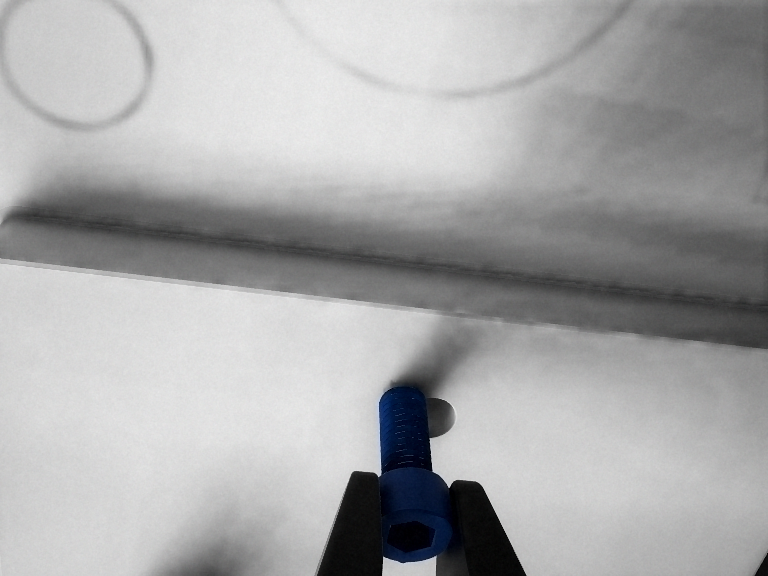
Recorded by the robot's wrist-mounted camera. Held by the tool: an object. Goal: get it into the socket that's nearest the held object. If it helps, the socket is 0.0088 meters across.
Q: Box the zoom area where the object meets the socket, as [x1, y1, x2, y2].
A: [280, 286, 570, 576]
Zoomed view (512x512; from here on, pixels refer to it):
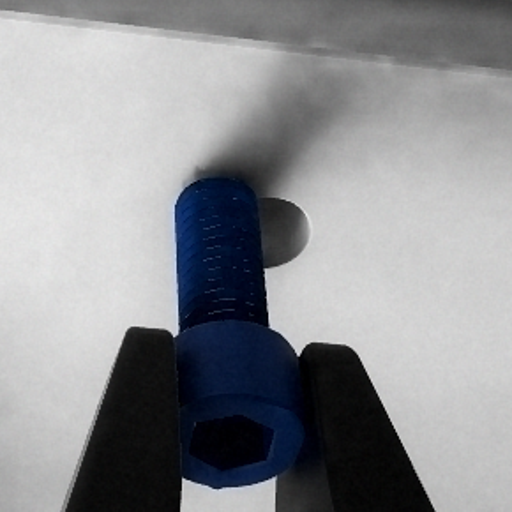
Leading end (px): (216, 203)
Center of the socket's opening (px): (264, 234)
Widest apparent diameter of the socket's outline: 91 px
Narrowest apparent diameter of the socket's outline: 69 px
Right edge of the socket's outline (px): (310, 228)
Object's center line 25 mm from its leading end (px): (229, 411)
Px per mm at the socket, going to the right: 10.1

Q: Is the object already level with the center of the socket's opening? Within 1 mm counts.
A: Yes
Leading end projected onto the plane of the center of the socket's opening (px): (215, 199)
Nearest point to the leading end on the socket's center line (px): (265, 238)

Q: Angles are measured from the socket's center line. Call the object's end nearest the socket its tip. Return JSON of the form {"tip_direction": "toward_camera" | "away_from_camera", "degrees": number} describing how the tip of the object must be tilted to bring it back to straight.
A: {"tip_direction": "away_from_camera", "degrees": 4}

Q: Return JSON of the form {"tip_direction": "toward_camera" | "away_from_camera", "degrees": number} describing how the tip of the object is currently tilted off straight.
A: {"tip_direction": "toward_camera", "degrees": 4}

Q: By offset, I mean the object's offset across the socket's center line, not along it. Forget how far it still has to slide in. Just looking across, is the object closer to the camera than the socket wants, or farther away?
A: closer

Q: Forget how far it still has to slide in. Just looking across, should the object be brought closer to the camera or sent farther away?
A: farther away

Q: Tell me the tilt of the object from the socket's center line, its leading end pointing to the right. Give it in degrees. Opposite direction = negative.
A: 2

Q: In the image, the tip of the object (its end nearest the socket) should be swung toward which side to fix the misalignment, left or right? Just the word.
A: left
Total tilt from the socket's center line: 5 degrees
